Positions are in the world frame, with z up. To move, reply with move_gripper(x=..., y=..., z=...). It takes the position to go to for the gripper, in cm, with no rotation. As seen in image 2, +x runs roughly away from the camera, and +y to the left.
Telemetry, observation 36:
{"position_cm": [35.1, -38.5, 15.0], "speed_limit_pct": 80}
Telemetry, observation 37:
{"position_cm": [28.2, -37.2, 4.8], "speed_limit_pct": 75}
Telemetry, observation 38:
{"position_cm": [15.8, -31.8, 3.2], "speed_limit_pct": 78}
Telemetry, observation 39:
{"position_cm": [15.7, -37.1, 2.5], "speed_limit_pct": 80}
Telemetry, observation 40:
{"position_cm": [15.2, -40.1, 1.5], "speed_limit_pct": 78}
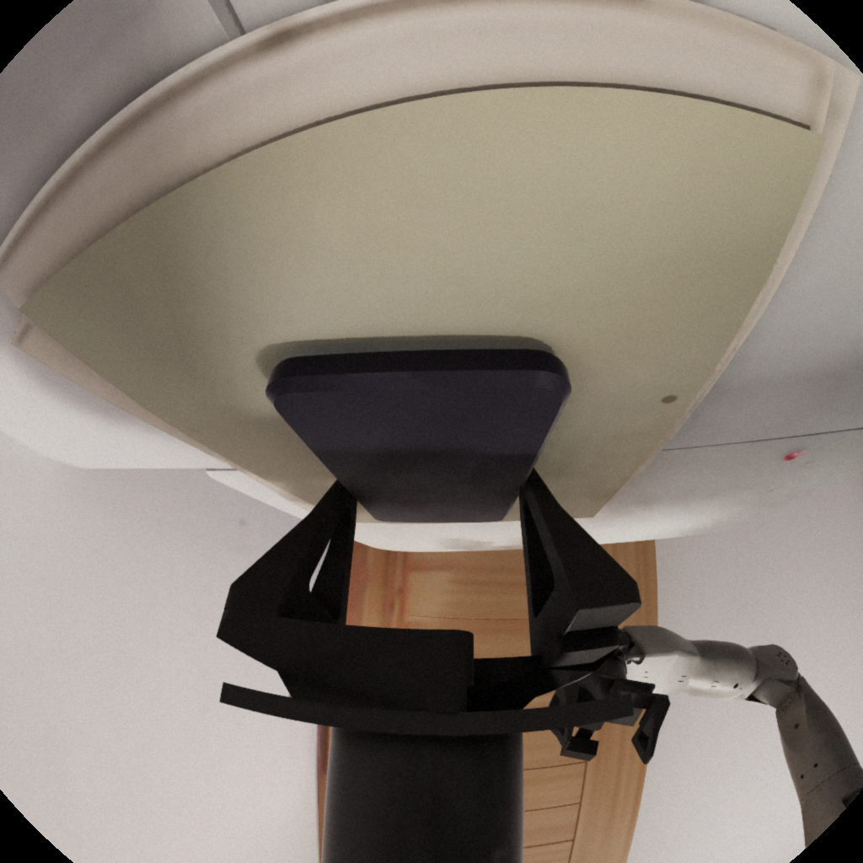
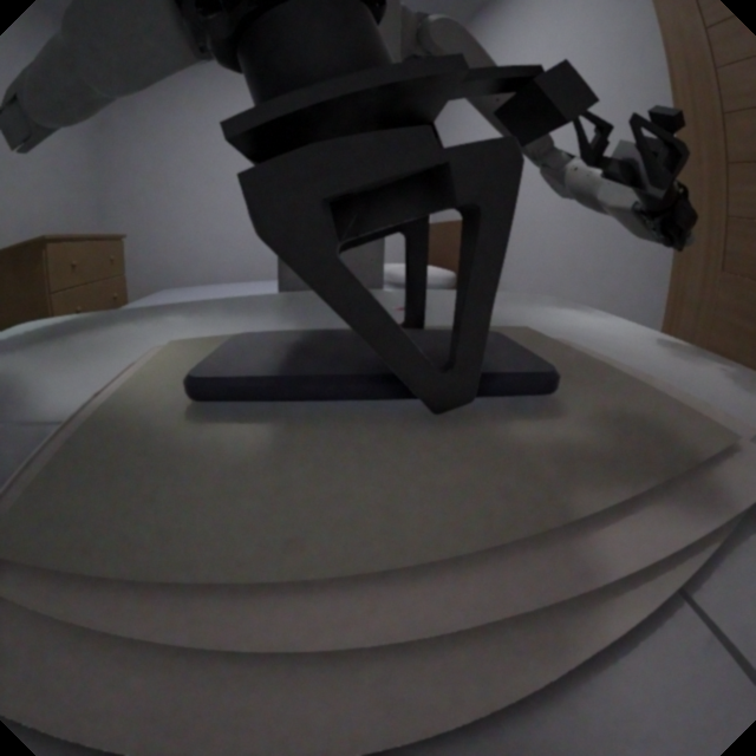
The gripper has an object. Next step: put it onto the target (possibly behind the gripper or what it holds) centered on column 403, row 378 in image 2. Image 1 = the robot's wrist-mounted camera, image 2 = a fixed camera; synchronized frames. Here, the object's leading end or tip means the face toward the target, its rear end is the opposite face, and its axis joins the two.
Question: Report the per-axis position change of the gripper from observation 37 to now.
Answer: [-13.0, -2.9, -3.3]
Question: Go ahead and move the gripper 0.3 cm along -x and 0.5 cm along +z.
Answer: move_gripper(x=14.9, y=-40.1, z=2.0)
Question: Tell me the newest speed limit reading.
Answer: 78%
